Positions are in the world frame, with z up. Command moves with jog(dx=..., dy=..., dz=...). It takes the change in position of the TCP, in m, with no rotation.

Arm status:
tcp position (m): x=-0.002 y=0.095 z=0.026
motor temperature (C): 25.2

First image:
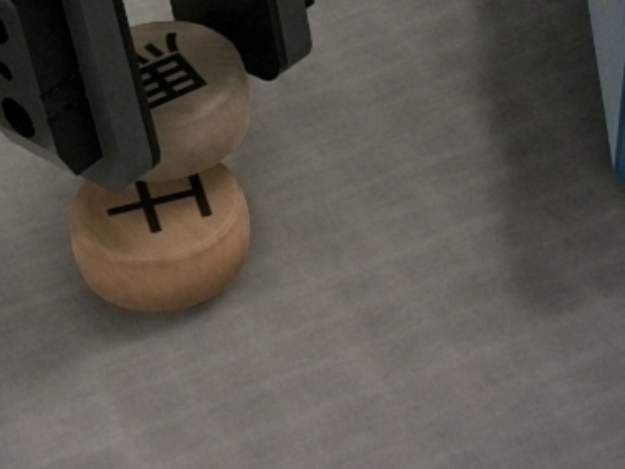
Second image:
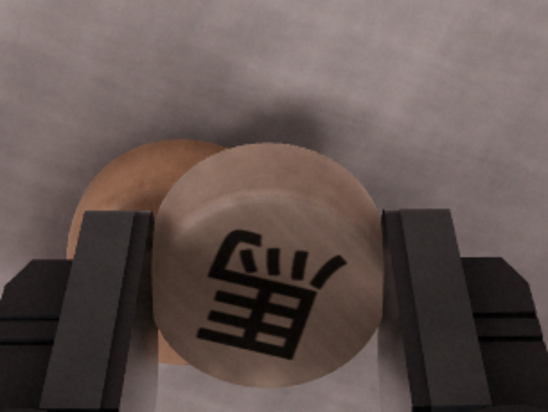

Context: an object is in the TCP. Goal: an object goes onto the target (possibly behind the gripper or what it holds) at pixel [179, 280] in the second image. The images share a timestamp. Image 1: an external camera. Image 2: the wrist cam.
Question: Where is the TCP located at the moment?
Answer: x=-0.002 y=0.095 z=0.026
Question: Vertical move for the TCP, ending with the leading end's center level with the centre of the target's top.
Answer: jog(dx=0.000, dy=0.000, dz=-0.003)
